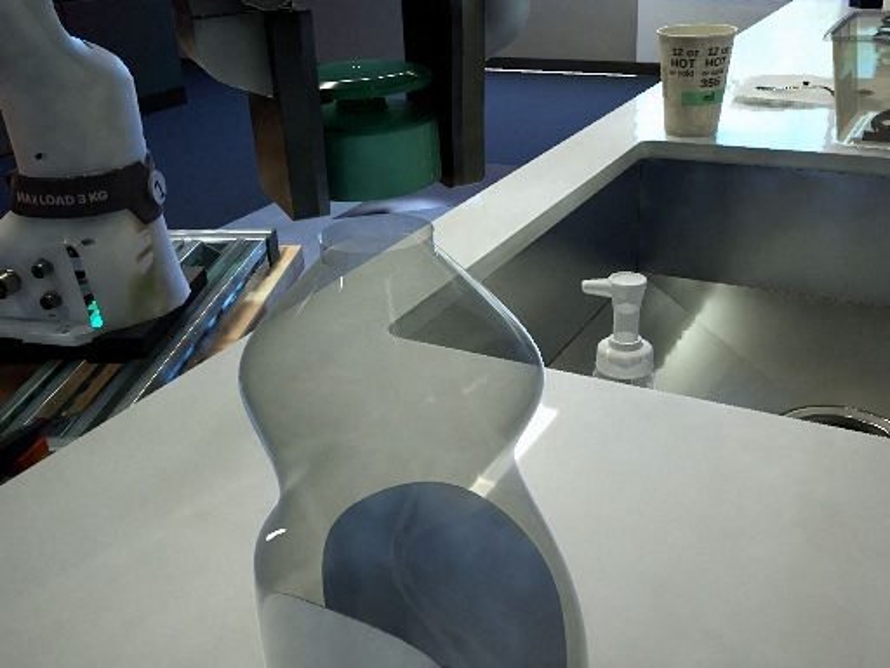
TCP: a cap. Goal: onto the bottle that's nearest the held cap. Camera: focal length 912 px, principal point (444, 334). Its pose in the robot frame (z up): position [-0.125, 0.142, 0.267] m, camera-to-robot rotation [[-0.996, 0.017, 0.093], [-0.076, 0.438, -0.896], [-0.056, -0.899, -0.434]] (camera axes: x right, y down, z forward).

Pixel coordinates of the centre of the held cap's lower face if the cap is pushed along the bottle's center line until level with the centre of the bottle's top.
(374, 243)
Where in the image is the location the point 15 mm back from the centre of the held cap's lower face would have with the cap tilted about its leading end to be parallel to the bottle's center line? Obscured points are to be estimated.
(360, 103)
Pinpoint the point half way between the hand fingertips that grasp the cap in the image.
(372, 192)
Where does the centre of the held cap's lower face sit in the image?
(368, 178)
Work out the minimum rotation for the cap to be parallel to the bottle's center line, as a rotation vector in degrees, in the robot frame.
[1, 0, 0]
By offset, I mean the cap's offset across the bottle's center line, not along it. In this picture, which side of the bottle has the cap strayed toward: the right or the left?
It has strayed toward the left.
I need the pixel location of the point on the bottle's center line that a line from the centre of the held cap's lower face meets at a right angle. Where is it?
(372, 186)
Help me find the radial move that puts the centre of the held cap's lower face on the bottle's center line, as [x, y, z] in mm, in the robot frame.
[-1.6, 5.3, 0.0]
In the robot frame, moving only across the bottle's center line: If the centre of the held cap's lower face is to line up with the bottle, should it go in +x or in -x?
-x
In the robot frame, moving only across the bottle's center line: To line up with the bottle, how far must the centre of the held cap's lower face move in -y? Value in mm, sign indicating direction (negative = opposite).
-5.3
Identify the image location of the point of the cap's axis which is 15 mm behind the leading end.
(361, 104)
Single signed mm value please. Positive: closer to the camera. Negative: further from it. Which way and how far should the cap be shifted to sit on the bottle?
5.5
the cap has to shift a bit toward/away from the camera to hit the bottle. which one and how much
toward, 5.5 mm
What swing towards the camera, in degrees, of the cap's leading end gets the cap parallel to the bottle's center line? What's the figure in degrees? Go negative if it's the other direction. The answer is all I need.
1
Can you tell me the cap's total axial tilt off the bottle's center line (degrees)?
1
